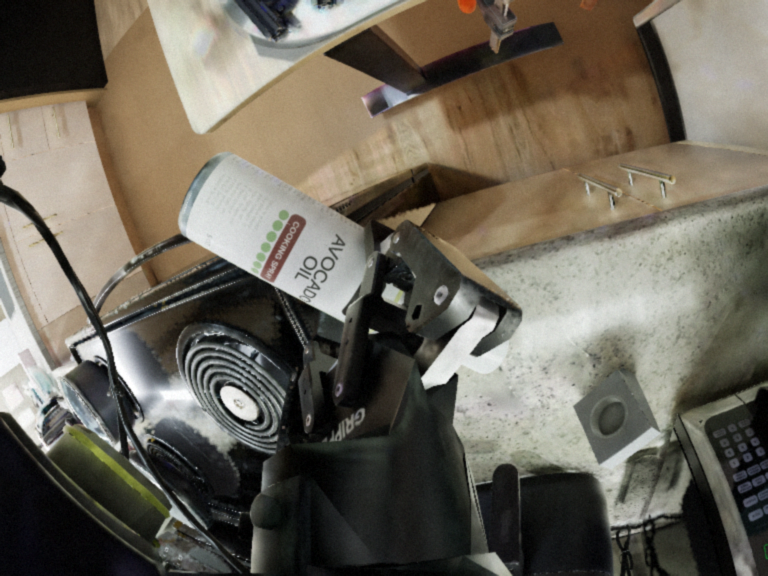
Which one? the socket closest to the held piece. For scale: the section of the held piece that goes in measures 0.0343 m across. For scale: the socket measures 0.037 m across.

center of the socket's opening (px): (608, 416)
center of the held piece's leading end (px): (492, 351)
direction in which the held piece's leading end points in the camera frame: [0.83, 0.47, 0.30]
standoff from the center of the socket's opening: 160.9 mm
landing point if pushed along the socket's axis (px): (597, 410)
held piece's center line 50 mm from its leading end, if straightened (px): (437, 321)

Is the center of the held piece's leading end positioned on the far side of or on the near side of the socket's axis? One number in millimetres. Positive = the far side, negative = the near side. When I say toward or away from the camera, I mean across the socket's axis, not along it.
14.8

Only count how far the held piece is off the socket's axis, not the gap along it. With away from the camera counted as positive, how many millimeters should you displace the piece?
-14.8 mm
